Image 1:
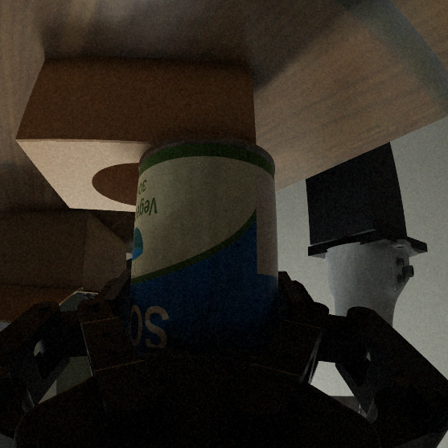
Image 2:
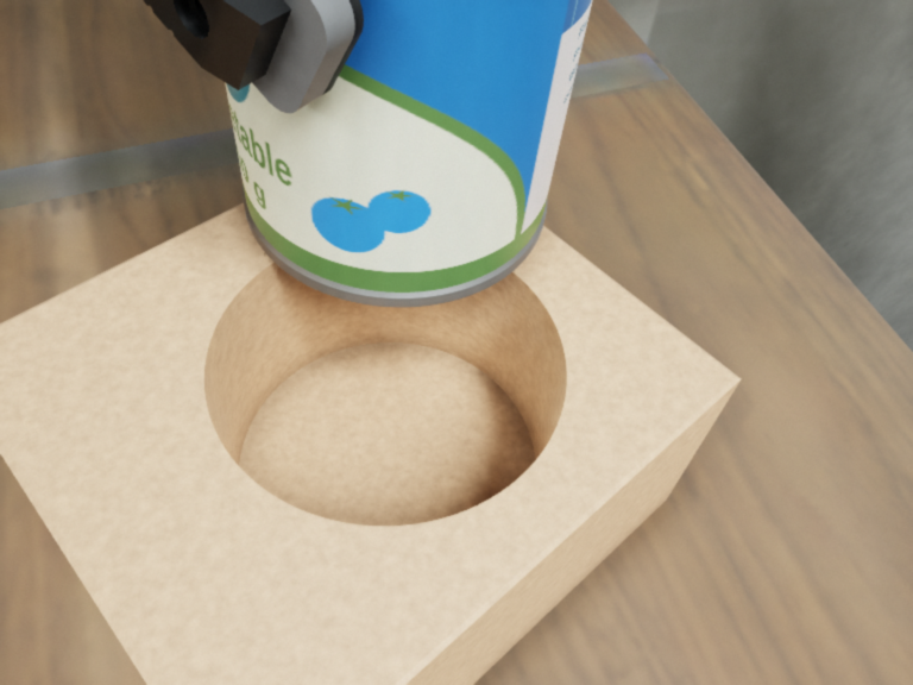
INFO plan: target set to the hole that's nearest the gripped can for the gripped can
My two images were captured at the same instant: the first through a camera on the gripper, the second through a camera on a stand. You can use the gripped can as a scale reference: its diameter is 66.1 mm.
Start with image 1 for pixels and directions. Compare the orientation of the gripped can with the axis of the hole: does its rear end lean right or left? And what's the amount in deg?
Right, 1°
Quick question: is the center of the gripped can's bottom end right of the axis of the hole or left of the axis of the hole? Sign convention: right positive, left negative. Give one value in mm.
+30.3
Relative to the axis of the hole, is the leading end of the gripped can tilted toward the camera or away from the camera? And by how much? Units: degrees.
Toward, 1°
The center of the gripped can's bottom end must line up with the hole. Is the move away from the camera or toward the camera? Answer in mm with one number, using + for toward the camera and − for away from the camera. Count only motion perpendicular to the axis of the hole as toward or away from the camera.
-32.8
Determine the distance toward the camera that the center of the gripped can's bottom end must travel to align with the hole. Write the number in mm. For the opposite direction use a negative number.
-32.8
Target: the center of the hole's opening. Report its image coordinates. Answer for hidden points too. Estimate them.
(148, 189)
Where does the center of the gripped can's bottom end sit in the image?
(206, 169)
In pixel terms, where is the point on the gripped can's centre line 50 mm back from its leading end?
(204, 272)
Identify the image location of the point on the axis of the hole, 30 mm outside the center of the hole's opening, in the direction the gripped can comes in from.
(144, 239)
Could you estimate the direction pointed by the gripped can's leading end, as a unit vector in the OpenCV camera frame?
[0.02, -0.97, 0.24]
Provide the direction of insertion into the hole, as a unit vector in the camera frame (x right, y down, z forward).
[0.03, -0.97, 0.25]
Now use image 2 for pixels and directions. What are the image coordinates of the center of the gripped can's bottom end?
(397, 192)
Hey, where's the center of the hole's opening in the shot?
(388, 358)
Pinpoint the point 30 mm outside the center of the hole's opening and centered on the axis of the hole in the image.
(388, 246)
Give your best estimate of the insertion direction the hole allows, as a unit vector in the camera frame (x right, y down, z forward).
[-0.06, 0.60, 0.80]
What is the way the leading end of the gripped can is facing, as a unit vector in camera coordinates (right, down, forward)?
[-0.08, 0.60, 0.80]
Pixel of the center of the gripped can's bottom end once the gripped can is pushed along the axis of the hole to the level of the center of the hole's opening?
(397, 195)
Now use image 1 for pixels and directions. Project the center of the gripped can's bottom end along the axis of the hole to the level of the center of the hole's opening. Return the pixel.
(206, 167)
